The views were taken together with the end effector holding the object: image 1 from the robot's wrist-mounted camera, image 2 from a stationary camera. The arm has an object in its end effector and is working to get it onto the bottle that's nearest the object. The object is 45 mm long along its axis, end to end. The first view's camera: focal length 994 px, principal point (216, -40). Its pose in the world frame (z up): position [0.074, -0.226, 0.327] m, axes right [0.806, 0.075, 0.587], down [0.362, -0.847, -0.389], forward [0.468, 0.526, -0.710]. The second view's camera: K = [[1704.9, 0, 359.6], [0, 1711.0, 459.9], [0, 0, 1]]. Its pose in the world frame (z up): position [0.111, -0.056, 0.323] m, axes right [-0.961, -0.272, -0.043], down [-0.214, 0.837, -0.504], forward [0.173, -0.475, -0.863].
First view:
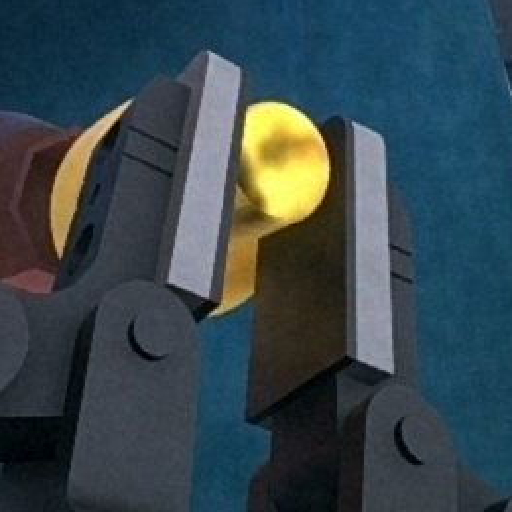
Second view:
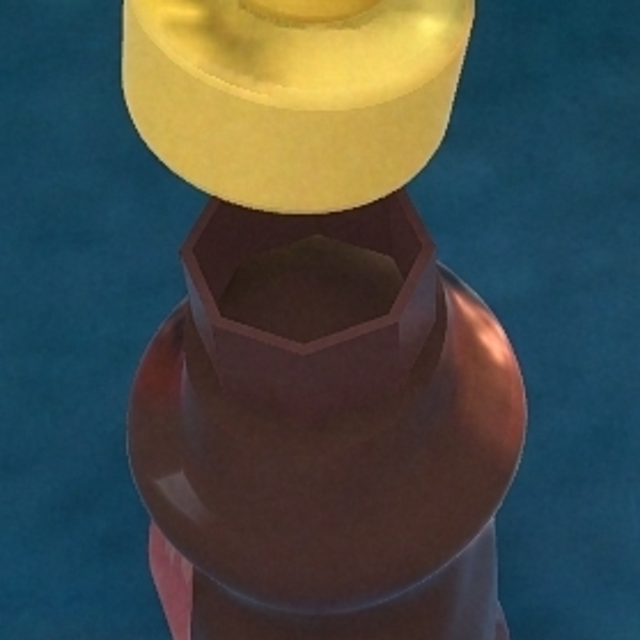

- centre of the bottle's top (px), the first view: (83, 205)
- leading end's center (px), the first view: (148, 214)
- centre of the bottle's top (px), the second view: (308, 246)
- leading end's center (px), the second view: (286, 96)
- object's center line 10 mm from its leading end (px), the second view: (295, 27)
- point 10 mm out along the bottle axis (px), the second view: (302, 191)
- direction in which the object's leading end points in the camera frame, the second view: [-0.13, 0.53, 0.84]
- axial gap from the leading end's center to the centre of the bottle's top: 19.4 mm
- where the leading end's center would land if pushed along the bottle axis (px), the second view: (299, 209)
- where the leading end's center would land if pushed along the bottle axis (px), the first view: (91, 236)
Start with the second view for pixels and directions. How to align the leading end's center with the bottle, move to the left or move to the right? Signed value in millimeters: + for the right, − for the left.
+0.5
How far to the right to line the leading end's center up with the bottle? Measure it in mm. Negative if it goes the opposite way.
+0.5
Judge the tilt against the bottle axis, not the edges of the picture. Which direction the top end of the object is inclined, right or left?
It is inclined to the right.
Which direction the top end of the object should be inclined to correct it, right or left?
It should be inclined to the left.
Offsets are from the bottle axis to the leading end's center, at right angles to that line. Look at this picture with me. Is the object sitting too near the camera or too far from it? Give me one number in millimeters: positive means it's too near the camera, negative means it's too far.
-5.7 mm
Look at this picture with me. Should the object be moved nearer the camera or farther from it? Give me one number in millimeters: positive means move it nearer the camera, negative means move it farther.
+5.7 mm
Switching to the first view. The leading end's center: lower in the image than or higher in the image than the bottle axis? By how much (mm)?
lower, 5.7 mm
